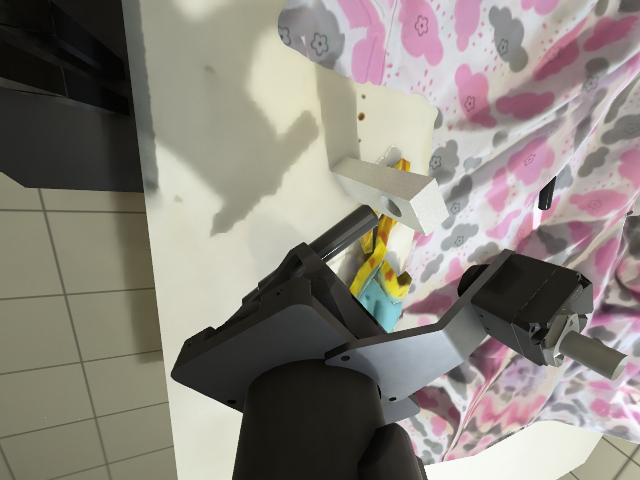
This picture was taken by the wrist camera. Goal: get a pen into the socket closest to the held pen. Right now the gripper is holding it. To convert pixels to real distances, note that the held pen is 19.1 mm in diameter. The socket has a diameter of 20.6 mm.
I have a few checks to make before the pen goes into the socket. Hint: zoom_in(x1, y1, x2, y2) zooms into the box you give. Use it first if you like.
zoom_in(300, 160, 430, 290)
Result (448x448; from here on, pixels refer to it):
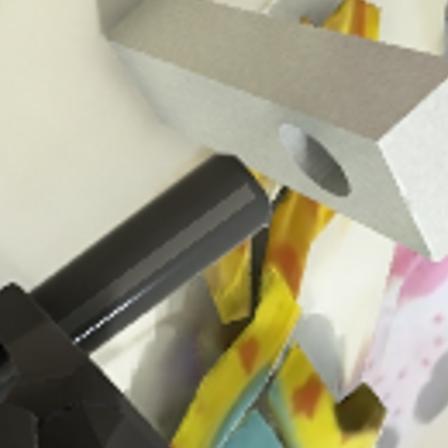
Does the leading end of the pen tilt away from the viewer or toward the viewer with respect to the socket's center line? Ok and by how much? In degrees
toward, 8°
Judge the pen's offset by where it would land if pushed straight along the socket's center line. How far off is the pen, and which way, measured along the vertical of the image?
5.9 mm toward the top
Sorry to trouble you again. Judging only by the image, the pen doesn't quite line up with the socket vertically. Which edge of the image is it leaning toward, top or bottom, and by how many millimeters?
Top, 5.9 mm
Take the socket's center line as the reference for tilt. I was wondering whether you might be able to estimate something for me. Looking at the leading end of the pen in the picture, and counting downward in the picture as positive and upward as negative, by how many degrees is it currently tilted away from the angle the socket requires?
+6°
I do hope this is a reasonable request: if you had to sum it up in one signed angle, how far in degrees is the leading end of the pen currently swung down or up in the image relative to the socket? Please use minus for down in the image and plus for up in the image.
-6°
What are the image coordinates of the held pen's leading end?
(251, 179)
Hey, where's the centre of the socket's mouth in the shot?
(314, 161)
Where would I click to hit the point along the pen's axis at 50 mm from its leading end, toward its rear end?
(65, 318)
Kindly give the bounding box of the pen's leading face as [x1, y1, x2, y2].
[228, 148, 275, 210]
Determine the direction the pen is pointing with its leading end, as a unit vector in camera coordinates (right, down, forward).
[0.80, -0.60, -0.11]
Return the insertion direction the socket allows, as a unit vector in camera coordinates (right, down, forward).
[0.74, -0.67, 0.04]
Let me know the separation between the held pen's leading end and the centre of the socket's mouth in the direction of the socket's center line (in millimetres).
12.7 mm
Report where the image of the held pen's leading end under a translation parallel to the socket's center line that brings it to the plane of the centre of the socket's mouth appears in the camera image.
(295, 140)
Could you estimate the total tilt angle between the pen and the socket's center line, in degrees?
10°
